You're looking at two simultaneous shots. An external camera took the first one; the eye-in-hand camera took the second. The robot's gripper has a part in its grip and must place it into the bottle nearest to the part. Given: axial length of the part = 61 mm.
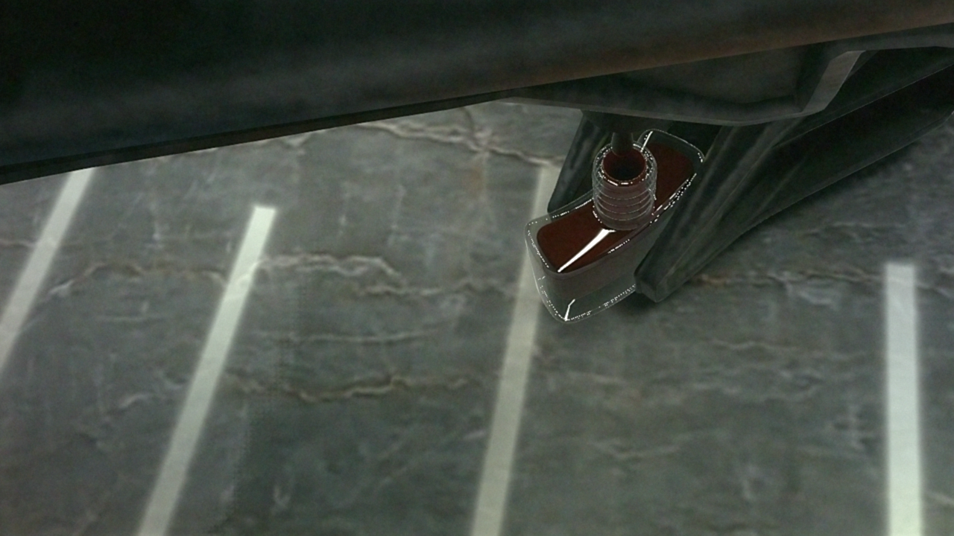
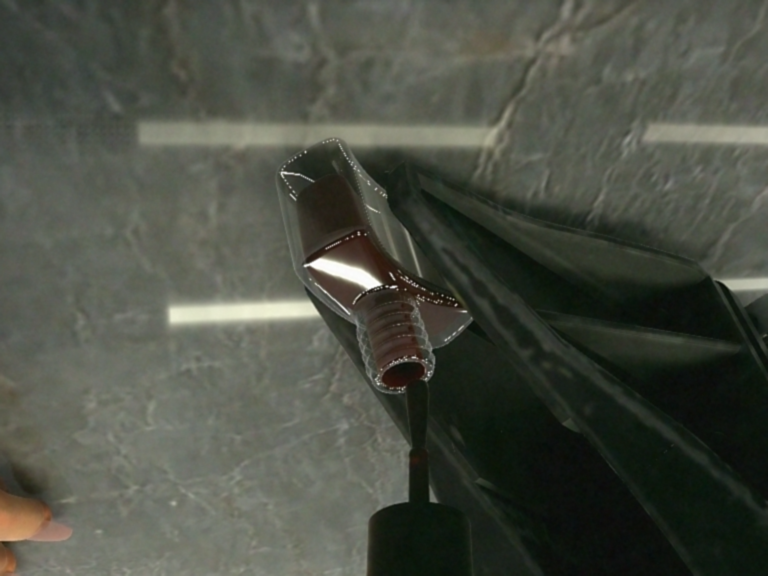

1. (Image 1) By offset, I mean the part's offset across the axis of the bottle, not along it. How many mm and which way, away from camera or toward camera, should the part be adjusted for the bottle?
1.8 mm toward the camera.
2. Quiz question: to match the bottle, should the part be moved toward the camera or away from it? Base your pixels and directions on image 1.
Toward it
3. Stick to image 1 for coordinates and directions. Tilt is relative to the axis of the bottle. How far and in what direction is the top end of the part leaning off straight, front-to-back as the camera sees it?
13° toward the camera
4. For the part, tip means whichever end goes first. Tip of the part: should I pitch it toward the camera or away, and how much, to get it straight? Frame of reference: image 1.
Toward, 13°
